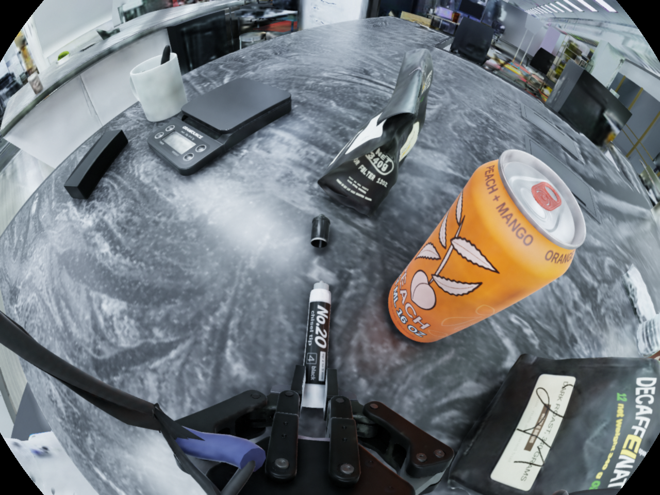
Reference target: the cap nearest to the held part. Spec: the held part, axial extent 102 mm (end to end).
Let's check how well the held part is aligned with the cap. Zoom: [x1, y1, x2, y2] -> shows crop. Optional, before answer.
[270, 220, 410, 360]
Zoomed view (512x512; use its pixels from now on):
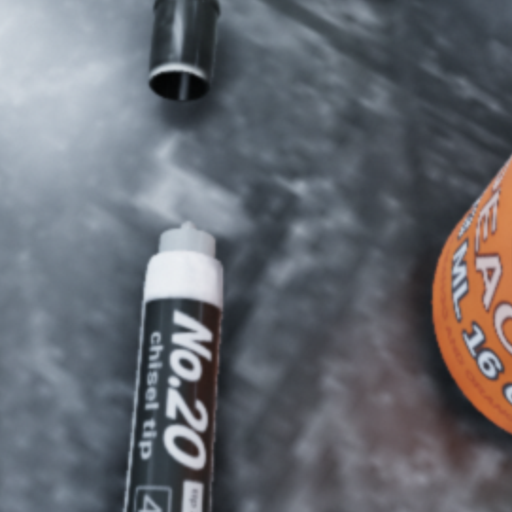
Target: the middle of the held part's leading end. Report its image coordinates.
(189, 222)
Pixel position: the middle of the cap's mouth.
(179, 86)
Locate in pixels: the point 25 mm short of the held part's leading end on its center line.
(181, 326)
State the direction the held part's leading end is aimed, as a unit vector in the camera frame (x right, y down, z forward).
[0.06, -0.85, 0.52]
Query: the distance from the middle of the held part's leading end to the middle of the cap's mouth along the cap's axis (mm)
34.6
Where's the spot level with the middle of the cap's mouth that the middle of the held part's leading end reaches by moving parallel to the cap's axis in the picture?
(200, 92)
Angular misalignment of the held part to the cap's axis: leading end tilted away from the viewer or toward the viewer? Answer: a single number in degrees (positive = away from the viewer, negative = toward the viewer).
1
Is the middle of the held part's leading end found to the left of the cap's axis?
No
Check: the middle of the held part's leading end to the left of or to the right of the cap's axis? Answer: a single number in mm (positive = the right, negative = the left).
5.3
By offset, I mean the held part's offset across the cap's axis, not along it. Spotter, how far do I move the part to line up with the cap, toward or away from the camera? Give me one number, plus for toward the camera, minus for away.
+2.1 mm
